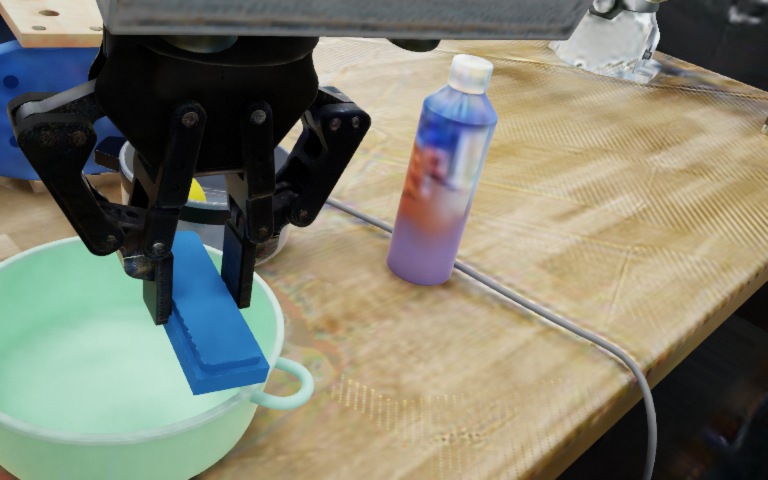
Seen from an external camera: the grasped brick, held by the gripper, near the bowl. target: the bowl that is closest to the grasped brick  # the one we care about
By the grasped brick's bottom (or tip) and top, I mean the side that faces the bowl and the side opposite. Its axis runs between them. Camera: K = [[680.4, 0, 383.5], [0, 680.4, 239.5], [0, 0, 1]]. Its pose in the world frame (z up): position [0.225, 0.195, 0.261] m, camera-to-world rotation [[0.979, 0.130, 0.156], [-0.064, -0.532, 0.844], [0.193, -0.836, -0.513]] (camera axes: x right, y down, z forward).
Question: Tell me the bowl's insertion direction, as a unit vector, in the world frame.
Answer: [0.00, 0.00, -1.00]
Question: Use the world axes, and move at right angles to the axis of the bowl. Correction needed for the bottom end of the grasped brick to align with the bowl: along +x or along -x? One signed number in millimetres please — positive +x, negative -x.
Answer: -34.6
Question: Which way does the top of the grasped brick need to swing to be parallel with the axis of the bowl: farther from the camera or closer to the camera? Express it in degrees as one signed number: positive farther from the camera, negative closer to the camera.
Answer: 2
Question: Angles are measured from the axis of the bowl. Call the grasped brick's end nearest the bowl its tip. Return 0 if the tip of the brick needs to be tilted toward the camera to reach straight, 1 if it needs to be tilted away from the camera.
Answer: 0
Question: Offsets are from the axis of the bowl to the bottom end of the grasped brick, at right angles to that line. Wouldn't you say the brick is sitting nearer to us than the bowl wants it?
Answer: Yes
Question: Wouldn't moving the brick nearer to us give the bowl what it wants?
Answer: No
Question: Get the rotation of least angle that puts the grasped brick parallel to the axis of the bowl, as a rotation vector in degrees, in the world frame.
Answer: [-1, -7, 0]
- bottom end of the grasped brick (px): (193, 313)
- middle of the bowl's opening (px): (125, 316)
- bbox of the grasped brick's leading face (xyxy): [131, 249, 265, 396]
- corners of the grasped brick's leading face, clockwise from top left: (131, 253), (194, 249), (265, 382), (193, 396)
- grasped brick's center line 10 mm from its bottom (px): (197, 296)
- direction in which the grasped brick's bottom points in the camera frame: [-0.31, 0.81, 0.50]
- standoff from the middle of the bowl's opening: 20.2 mm
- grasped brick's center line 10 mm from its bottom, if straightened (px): (194, 296)
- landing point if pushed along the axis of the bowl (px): (191, 346)
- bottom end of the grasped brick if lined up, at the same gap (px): (125, 283)
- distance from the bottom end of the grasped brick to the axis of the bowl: 38.4 mm
